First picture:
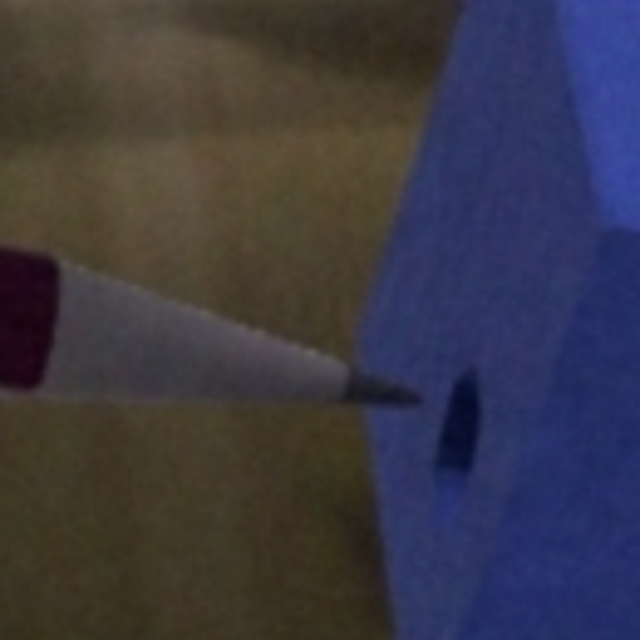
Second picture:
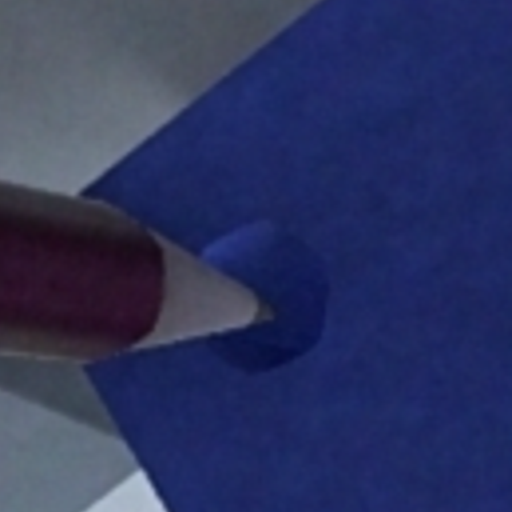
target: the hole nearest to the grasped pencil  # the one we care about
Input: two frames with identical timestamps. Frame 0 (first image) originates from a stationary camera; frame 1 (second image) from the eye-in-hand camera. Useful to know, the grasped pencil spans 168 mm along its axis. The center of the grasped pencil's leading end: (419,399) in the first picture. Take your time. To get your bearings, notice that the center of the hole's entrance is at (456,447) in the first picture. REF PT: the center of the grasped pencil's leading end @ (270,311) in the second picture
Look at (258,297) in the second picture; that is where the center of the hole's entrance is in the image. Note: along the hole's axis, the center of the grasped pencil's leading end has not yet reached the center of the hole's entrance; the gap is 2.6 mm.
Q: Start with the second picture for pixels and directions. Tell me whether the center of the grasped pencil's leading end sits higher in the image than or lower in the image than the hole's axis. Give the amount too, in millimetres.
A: lower, 1 mm

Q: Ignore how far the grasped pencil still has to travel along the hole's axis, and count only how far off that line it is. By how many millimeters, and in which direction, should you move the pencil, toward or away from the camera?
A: 2 mm away from the camera

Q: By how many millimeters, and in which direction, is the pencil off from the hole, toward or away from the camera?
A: 2 mm toward the camera

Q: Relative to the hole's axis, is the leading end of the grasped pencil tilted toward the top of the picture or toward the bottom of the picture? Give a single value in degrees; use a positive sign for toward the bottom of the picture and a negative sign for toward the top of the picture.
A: -1
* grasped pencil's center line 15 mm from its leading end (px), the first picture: (153,349)
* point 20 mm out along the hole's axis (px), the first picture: (99,383)
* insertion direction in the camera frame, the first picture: [0.93, 0.16, 0.34]
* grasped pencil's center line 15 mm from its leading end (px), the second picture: (154,292)
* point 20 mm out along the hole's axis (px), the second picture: (102,261)
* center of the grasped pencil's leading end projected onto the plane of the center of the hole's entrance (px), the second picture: (288,315)
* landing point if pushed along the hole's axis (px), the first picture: (464,407)
